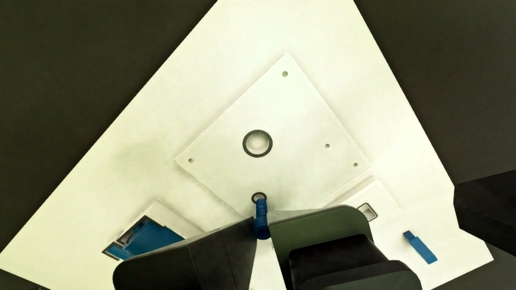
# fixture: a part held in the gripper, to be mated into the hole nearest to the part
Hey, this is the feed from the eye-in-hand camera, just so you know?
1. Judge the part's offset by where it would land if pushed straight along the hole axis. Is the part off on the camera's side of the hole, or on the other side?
the camera's side
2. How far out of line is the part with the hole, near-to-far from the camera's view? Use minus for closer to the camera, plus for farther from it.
-3.8 mm
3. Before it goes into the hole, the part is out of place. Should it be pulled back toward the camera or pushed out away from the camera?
Pushed out
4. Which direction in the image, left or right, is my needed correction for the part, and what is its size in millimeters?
Left, 1.4 mm
